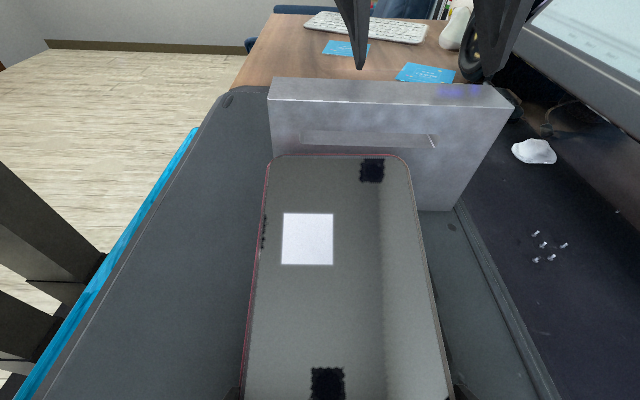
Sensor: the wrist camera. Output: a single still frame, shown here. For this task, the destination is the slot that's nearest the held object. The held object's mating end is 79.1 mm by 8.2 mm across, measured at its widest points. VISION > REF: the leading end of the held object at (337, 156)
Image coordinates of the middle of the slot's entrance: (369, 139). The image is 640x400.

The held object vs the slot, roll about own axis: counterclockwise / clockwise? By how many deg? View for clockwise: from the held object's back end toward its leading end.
1° counterclockwise
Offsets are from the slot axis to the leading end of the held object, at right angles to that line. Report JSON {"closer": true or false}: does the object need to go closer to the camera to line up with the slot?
{"closer": true}
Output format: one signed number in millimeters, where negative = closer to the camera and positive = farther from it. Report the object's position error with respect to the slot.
3.0
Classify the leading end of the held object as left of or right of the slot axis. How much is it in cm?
1.97 cm left
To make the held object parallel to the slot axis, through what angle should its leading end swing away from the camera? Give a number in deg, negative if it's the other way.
15
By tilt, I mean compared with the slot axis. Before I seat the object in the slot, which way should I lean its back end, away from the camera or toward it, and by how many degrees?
Toward the camera, by 15 degrees.
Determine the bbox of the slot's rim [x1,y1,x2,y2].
[299, 129, 442, 148]
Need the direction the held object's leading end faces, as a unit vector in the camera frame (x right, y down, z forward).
[-0.02, -0.88, 0.47]
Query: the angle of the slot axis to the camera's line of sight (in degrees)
35
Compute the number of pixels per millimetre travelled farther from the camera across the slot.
1.5
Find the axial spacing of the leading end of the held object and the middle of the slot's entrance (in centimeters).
0.58
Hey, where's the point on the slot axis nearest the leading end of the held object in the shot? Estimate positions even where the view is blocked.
(371, 145)
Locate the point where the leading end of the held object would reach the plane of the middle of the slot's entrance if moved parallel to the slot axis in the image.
(336, 150)
